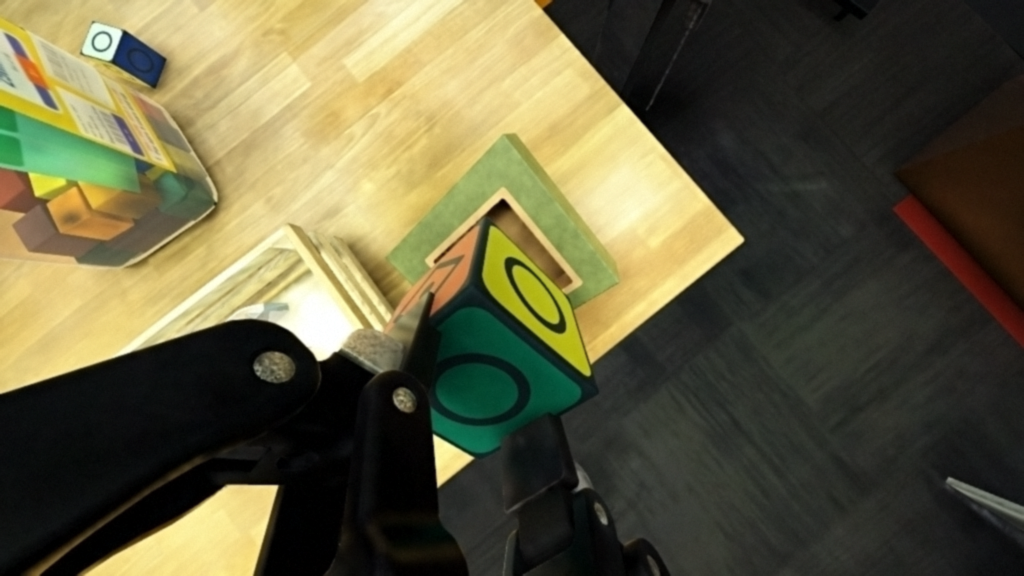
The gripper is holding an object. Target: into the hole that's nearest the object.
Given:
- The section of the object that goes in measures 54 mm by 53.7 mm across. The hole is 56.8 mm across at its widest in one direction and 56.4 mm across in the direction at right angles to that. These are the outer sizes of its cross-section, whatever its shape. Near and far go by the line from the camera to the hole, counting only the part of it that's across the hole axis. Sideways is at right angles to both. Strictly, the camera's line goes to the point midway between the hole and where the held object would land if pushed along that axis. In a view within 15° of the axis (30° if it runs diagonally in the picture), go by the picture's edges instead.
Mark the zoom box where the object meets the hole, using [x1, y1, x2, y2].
[290, 80, 680, 470]
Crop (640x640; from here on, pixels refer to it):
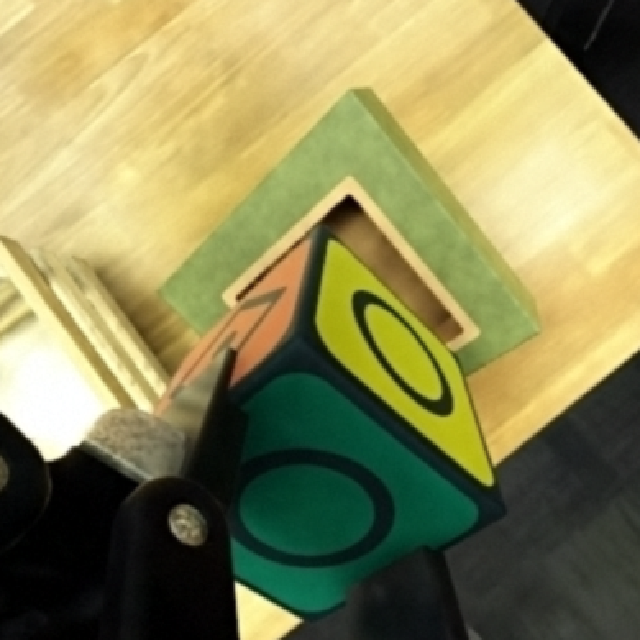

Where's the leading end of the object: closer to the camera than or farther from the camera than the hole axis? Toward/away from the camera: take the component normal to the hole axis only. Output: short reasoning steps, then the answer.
Leading end at (324,355), hole at (345,314)
Gap along the axis ≈ 31.9 mm
Pushed straight in, it lands at (351,309)
Its miss has a component of 7.8 px closer to the camera
Scale that way ≈ 2.66 px/mm
Offset = 7.8 / 2.66 = 2.9 mm
Final answer: Closer

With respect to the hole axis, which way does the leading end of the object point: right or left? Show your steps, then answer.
Leading end at (324,355)
50 mm back along its center line: (309,495)
If it were straight, that would be at (249,480)
The difference has a component of 58.6 px right
At about 5.27 px/mm, that's 58.6 / 5.27 = 11.1 mm
Its back end leans asin(11.1 / 50) = 13° that way, so its leading end points left
Final answer: Left

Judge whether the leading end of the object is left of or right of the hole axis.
Right
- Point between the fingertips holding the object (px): (308,453)
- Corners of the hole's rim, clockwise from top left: (233,298), (349,192), (465,331), (341,411)
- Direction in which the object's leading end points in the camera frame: [-0.01, -0.51, 0.86]
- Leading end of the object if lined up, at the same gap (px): (316,360)
